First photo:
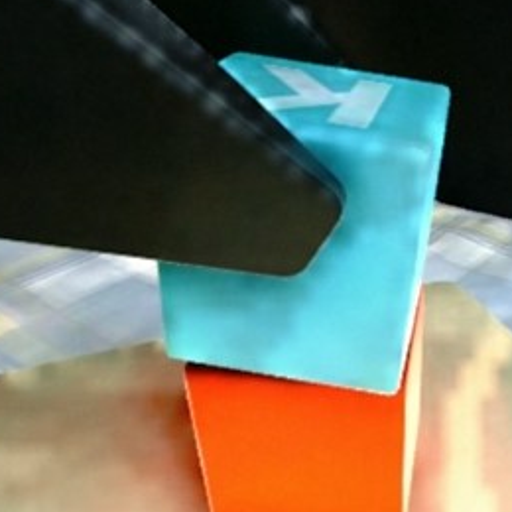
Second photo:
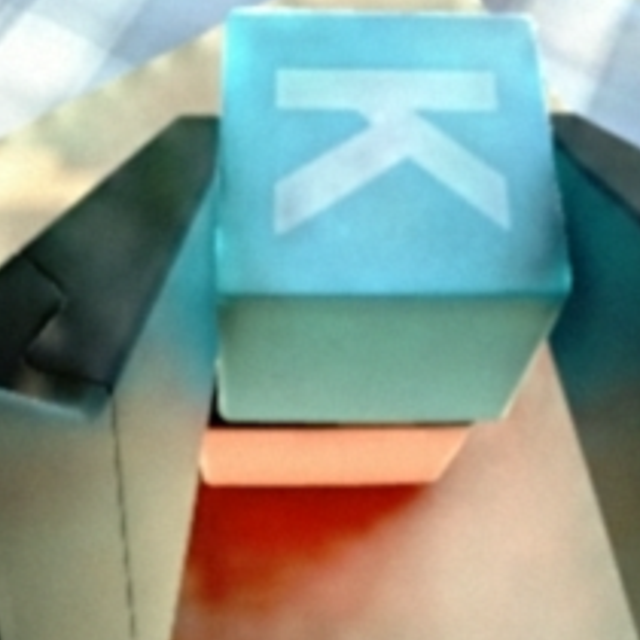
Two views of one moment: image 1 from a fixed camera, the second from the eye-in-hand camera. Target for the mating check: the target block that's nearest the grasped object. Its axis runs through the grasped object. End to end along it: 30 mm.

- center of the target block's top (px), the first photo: (315, 317)
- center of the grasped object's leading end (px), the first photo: (307, 318)
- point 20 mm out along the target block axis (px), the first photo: (306, 183)
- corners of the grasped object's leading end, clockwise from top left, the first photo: (238, 255), (420, 286), (396, 398), (163, 359)
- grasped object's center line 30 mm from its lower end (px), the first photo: (317, 97)
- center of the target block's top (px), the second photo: (333, 298)
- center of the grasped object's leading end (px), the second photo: (361, 296)
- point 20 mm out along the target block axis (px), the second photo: (346, 224)
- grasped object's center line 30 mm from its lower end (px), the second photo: (388, 143)
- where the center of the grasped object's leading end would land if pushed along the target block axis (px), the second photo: (360, 301)
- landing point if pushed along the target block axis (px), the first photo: (308, 327)
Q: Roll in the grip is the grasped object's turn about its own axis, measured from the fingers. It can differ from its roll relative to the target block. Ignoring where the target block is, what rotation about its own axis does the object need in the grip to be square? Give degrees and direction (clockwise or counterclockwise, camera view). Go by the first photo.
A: 1.6° counterclockwise
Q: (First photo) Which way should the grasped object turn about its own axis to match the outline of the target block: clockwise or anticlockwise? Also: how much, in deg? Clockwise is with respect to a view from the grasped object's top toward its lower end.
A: anticlockwise, 1.5°
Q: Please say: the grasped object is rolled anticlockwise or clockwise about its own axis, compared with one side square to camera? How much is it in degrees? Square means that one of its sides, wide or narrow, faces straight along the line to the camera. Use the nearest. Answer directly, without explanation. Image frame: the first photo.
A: clockwise, 12.3°
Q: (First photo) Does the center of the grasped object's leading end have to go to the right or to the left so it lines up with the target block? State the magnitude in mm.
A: right, 1 mm
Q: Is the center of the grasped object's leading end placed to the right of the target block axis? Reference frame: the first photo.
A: no
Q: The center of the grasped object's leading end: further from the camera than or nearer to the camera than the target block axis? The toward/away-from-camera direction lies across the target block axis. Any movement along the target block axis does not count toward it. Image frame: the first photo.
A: nearer
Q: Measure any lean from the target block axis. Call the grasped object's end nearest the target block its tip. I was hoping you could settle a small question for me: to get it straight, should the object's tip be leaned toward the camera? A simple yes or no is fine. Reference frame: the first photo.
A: Yes
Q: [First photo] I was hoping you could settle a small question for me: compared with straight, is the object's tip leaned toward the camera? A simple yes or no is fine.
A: No
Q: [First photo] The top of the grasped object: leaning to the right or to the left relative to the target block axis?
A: right
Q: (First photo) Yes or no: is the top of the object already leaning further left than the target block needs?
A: no
